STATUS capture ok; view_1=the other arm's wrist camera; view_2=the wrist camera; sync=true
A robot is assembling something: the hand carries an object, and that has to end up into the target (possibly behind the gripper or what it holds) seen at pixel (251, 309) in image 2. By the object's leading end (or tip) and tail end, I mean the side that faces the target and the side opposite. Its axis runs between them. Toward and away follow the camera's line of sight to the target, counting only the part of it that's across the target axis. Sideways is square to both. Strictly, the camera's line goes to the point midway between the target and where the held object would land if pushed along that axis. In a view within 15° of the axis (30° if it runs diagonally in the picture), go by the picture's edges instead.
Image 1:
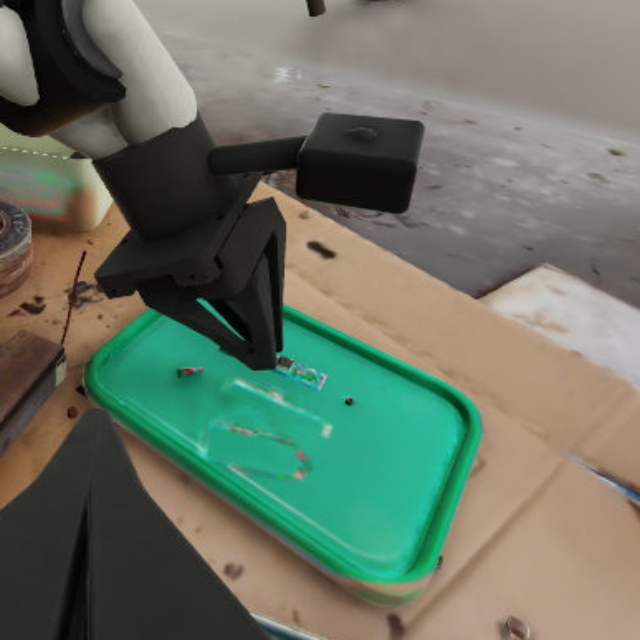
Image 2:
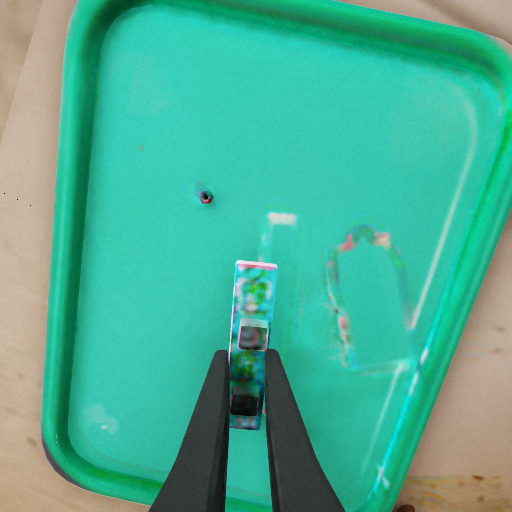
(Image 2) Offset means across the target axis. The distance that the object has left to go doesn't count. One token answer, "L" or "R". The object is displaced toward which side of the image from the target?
R
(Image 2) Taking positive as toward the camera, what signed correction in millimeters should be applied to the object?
+6.3 mm
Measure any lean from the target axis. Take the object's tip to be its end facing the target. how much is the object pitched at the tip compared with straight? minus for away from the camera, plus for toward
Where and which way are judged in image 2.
+4.2°
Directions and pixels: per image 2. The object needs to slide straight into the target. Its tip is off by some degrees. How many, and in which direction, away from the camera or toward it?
4.2 degrees, toward the camera.
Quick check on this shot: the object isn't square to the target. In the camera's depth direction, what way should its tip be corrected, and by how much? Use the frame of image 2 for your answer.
Away from the camera, 4.2°
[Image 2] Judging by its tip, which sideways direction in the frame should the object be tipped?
Right
